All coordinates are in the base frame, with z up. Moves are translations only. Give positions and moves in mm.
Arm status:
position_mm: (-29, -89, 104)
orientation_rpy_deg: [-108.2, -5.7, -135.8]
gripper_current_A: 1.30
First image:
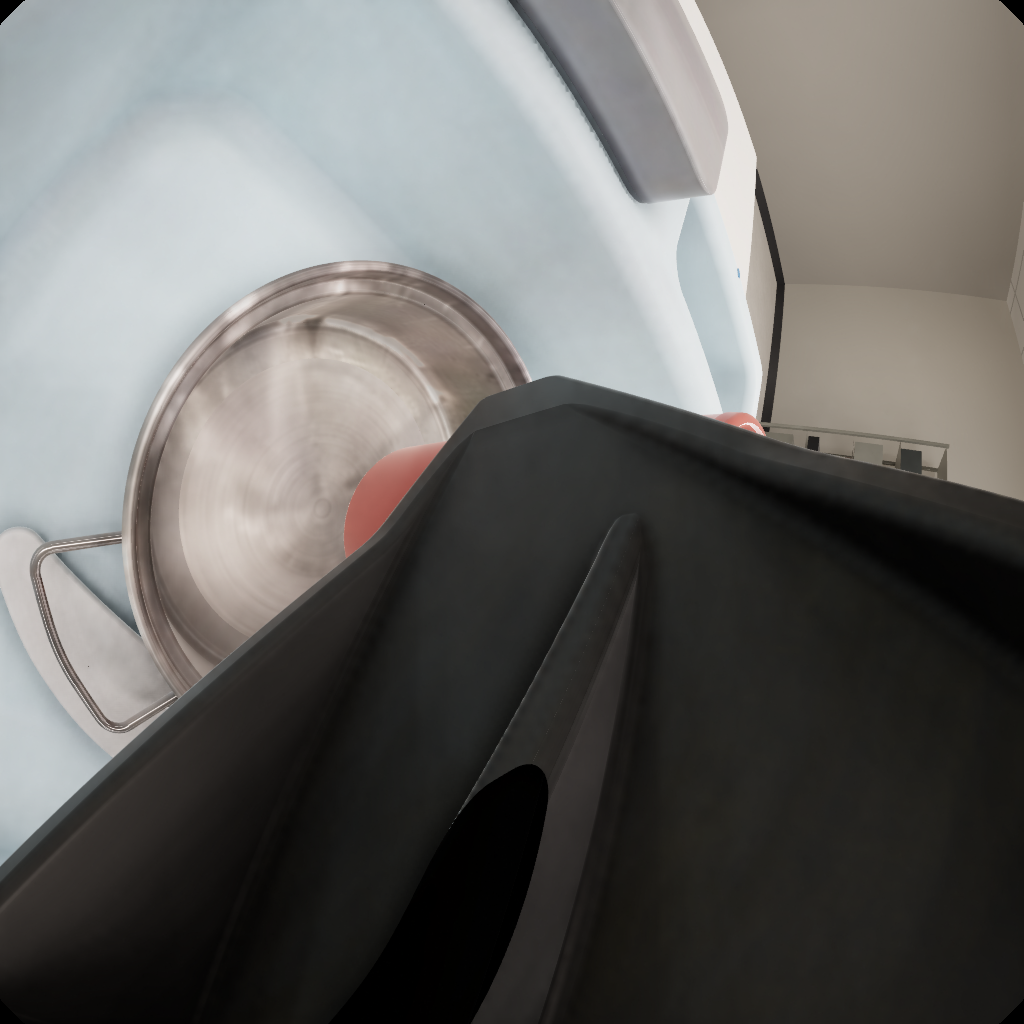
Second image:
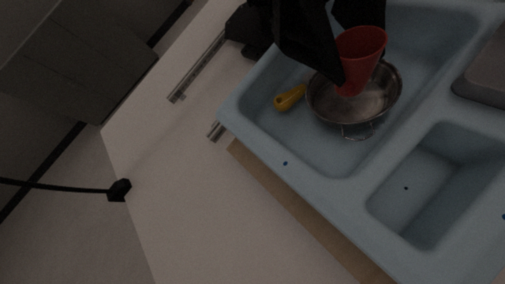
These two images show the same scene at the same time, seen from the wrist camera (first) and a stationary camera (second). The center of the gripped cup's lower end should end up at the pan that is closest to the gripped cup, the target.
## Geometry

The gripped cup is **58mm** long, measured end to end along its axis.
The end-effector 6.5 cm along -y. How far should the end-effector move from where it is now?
(0, -65, 0)
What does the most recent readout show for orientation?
[-108.2, -5.7, -135.8]
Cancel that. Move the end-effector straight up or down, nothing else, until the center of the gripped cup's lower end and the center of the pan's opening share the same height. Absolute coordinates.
(-29, -89, 101)
